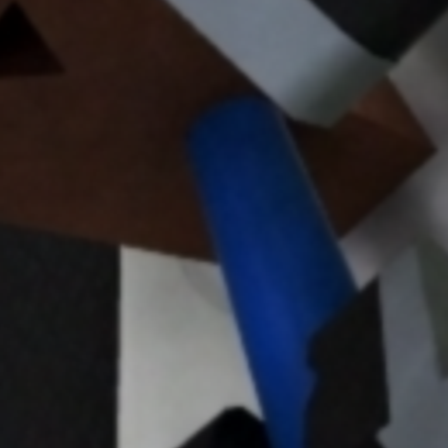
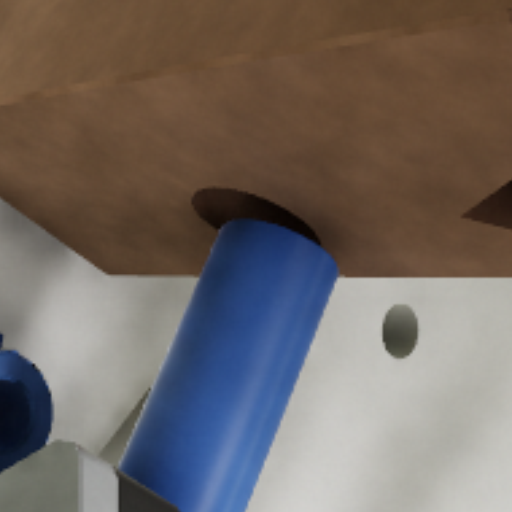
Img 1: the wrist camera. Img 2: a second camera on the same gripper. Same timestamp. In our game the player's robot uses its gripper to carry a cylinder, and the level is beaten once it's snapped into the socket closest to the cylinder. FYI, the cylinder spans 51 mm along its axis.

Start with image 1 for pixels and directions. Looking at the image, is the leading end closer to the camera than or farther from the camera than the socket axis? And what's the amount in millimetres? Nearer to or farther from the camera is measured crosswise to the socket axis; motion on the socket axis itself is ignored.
closer, 4 mm
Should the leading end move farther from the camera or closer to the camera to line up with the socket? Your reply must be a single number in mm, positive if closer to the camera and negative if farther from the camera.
-4
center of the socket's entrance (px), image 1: x=235, y=135
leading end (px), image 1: x=234, y=129
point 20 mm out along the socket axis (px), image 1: x=281, y=255
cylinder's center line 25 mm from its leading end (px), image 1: x=293, y=293
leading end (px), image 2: x=281, y=247
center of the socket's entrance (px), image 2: x=255, y=224
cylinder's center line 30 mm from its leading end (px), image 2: x=181, y=487
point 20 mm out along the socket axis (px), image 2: x=189, y=379
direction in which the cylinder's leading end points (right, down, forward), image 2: [0.36, -0.86, 0.37]
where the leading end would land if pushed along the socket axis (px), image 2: x=286, y=233
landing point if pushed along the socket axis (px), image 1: x=230, y=120
